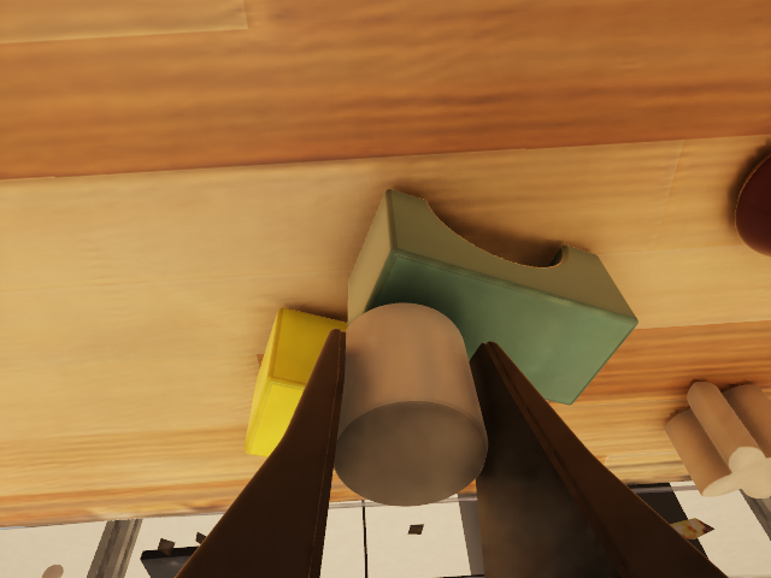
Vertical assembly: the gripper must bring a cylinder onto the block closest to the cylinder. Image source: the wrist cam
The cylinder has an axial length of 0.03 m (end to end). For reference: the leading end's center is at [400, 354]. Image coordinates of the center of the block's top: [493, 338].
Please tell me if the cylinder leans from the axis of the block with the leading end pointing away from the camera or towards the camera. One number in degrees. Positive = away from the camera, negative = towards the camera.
4
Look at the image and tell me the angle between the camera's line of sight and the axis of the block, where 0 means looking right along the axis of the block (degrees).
43°
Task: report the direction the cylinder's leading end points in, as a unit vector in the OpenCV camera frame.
[-0.03, -0.53, 0.85]
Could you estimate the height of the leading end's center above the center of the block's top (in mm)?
3 mm
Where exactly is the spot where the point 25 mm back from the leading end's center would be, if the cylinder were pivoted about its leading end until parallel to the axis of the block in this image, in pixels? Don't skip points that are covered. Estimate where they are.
[410, 444]
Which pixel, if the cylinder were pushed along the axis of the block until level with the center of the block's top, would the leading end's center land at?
[400, 346]
